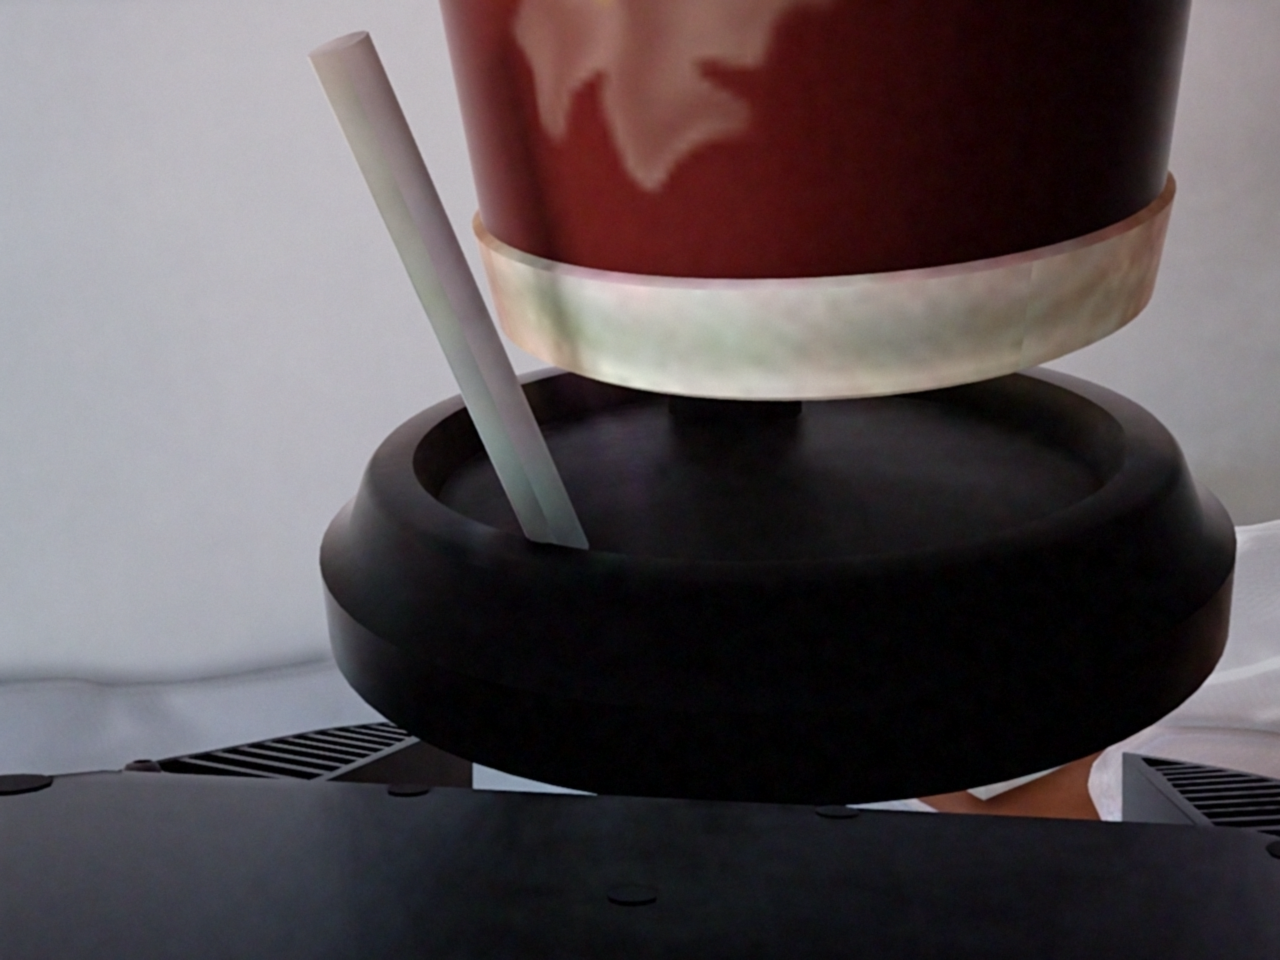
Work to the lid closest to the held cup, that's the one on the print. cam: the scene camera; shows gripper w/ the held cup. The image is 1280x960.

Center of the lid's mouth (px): (761, 434)
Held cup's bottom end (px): (815, 286)
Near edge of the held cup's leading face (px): (825, 406)
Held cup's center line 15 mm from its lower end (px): (810, 135)
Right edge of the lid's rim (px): (1115, 427)
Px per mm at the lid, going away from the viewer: 3.0
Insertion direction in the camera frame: [0.05, 0.94, 0.33]
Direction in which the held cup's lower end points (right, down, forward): [0.08, 0.91, 0.42]
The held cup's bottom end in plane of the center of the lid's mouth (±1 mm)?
No
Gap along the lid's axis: 14.9 mm
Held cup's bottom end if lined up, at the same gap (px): (758, 292)
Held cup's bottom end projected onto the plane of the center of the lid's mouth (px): (816, 427)
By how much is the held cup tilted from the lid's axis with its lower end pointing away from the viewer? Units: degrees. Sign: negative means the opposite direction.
5
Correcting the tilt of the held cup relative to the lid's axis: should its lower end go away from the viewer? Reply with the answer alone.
No
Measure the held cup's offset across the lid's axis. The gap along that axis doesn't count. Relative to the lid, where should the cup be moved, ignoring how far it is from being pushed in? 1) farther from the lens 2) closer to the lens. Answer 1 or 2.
2
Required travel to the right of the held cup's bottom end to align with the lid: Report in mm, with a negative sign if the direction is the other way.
-5.6
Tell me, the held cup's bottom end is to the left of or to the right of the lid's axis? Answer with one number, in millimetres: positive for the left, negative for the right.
-5.6
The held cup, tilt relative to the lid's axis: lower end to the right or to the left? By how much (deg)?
1 deg right
